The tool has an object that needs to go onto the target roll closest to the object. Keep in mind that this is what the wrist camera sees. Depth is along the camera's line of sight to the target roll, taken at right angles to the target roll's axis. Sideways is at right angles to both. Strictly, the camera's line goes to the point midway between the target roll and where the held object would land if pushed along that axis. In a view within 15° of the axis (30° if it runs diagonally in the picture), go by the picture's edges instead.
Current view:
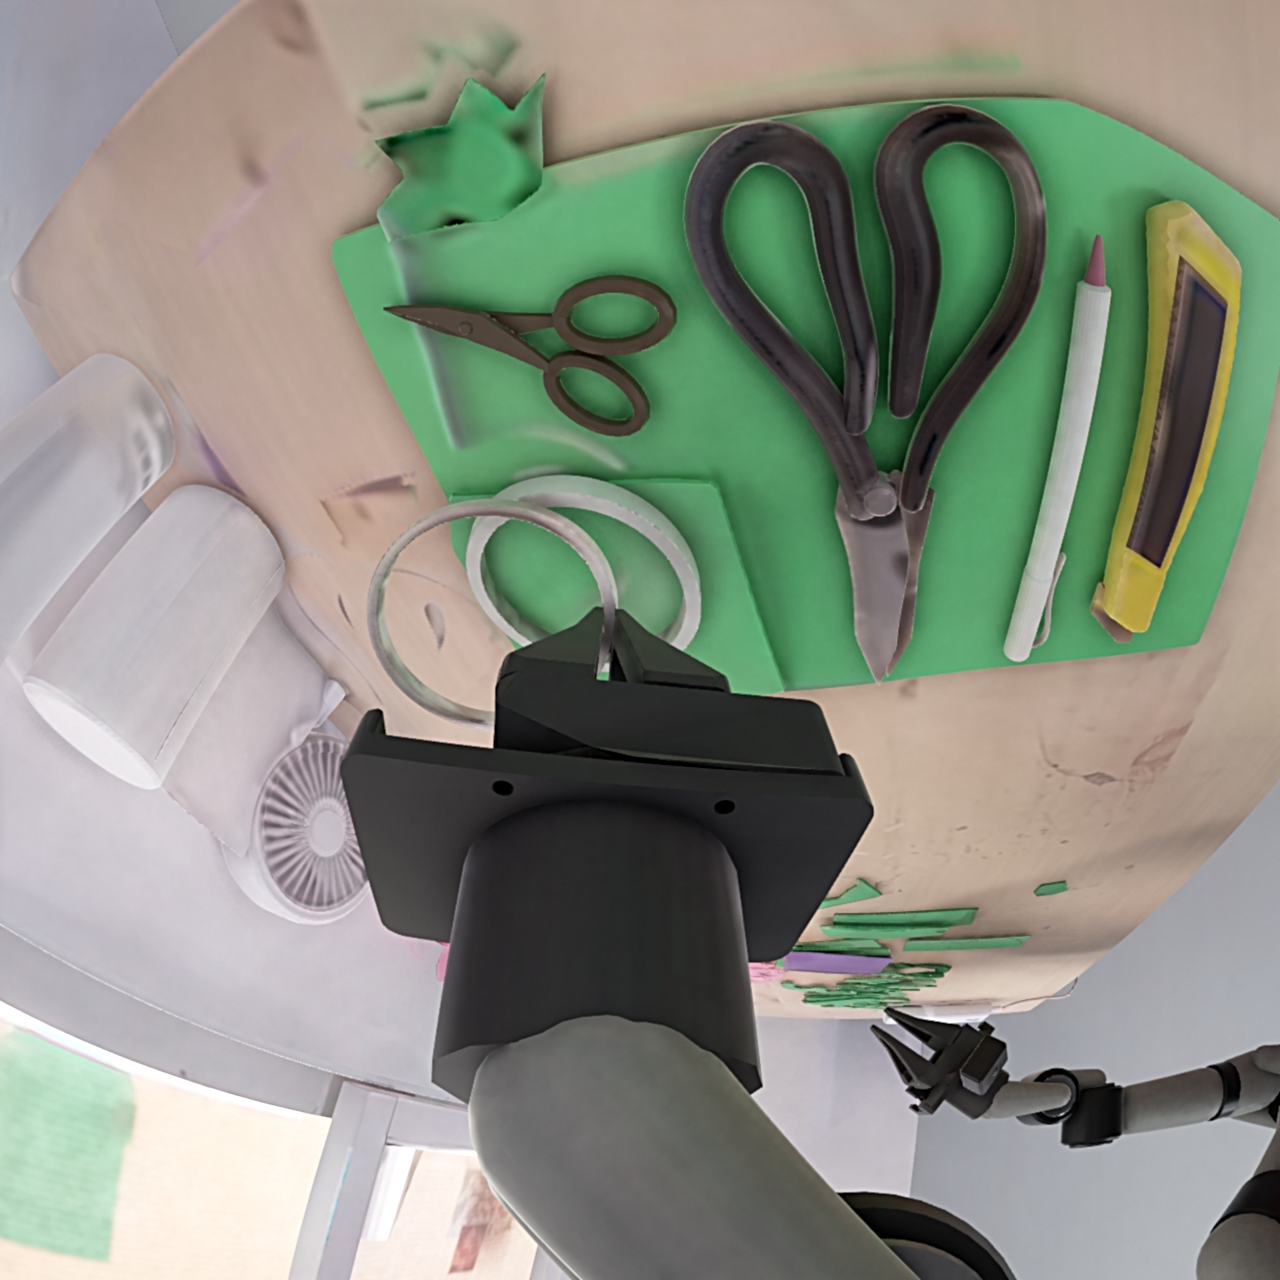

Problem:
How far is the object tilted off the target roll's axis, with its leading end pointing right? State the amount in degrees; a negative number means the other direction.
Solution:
-1.0
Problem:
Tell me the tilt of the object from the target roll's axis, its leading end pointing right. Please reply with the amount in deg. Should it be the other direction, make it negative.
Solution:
-1.0
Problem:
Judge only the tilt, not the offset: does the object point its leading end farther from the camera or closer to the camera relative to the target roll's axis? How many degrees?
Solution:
26.5 deg farther
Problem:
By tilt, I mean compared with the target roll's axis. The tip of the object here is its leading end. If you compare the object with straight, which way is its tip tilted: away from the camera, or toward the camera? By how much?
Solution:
Away from the camera, 26.5 degrees
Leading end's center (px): [491, 613]
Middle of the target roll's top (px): [581, 594]
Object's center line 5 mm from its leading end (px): [488, 619]
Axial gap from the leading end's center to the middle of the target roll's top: 18.3 mm
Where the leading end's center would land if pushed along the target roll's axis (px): [508, 576]
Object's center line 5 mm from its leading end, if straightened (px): [486, 624]
